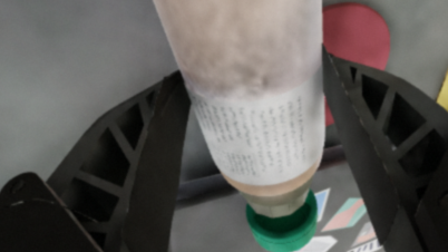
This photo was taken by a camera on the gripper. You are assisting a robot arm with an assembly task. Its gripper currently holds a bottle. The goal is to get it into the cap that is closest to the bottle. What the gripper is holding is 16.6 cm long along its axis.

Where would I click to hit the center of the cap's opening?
(281, 205)

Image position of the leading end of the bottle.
(277, 189)

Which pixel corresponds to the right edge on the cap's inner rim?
(310, 199)

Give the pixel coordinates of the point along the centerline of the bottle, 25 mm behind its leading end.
(271, 159)

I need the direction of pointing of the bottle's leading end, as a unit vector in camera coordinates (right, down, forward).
[0.11, 0.74, 0.67]

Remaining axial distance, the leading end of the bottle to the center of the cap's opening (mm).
11 mm

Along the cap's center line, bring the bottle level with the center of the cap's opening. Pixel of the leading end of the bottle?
(279, 201)

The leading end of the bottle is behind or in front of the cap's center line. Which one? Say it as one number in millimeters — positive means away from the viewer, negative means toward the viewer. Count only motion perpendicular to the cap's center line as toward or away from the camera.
3

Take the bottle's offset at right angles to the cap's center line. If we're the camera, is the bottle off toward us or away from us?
away from us

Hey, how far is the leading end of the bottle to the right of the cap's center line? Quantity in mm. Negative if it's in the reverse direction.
-1

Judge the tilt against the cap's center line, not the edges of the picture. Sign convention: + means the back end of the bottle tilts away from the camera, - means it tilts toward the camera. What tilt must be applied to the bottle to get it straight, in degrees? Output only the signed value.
+3
